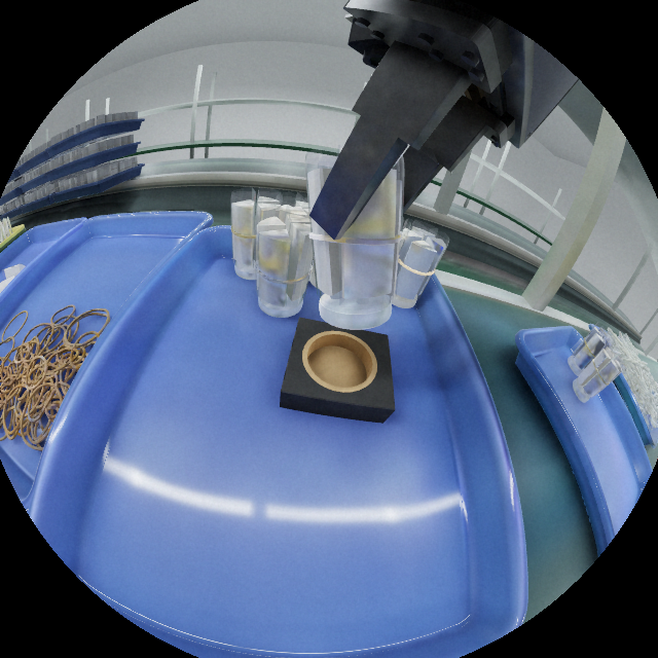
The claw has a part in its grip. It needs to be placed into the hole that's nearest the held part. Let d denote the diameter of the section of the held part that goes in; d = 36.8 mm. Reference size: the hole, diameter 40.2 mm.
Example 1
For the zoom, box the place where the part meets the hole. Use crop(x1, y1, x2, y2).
crop(240, 160, 500, 420)
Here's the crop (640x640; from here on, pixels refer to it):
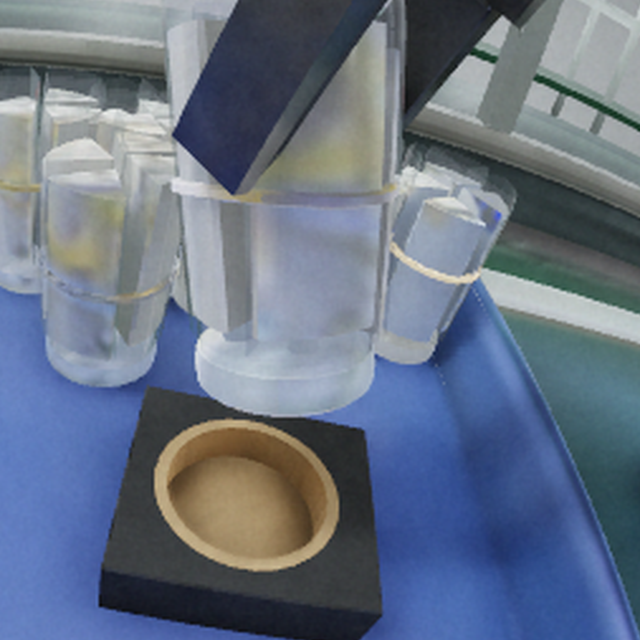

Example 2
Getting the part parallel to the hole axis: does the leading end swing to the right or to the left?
left

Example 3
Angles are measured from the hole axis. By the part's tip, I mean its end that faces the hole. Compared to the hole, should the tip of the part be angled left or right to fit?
Left.

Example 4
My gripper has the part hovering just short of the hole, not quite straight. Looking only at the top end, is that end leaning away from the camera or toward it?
Away from the camera.

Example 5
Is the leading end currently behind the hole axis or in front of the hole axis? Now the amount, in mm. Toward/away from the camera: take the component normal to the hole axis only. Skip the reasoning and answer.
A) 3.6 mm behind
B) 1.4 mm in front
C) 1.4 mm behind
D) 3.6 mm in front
A
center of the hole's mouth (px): (249, 488)
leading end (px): (285, 376)
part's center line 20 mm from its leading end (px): (285, 284)
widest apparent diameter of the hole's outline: 165 px
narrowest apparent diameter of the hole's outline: 125 px
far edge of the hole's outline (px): (268, 433)
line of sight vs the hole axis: 40°
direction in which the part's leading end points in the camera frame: [0.04, 0.87, 0.49]

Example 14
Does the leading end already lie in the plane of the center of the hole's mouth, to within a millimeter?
no
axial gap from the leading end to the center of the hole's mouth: 33.1 mm
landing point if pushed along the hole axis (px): (249, 476)
